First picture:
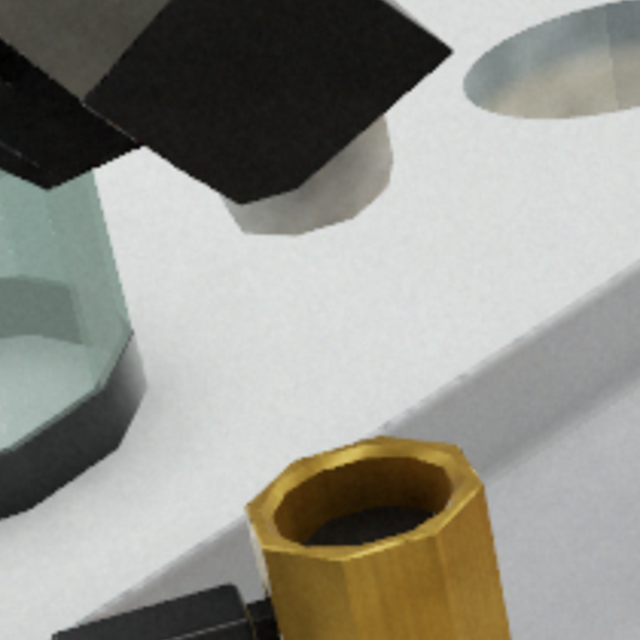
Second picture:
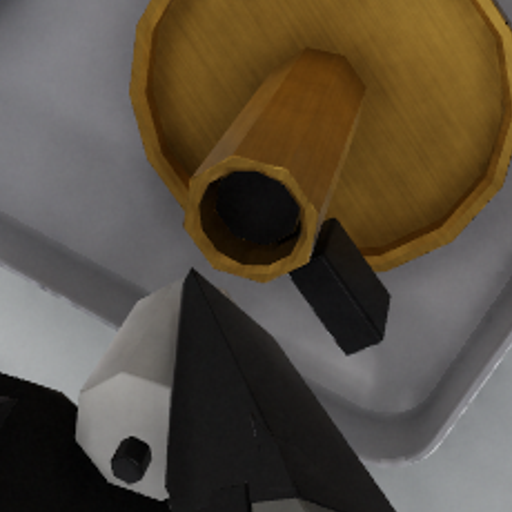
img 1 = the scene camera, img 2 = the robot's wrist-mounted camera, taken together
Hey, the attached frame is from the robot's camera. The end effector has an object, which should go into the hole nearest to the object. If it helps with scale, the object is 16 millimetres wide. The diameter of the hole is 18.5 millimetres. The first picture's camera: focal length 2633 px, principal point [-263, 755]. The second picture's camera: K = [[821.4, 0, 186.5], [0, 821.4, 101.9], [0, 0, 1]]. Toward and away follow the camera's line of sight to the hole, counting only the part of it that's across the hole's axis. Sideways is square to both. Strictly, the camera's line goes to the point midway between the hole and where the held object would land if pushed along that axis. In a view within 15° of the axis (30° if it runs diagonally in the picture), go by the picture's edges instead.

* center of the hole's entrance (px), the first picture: [361, 494]
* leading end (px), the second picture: [198, 325]
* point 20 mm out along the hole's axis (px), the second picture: [215, 281]
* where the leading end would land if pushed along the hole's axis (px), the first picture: [370, 502]
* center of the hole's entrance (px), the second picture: [248, 221]
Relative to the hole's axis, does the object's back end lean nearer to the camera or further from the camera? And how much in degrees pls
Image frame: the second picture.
nearer, 1°
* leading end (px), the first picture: [308, 202]
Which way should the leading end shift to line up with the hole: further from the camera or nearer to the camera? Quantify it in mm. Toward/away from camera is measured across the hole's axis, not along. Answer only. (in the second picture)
further, 2.1 mm
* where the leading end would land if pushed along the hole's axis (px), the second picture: [256, 214]
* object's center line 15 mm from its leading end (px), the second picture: [162, 397]
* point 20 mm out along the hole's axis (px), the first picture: [325, 322]
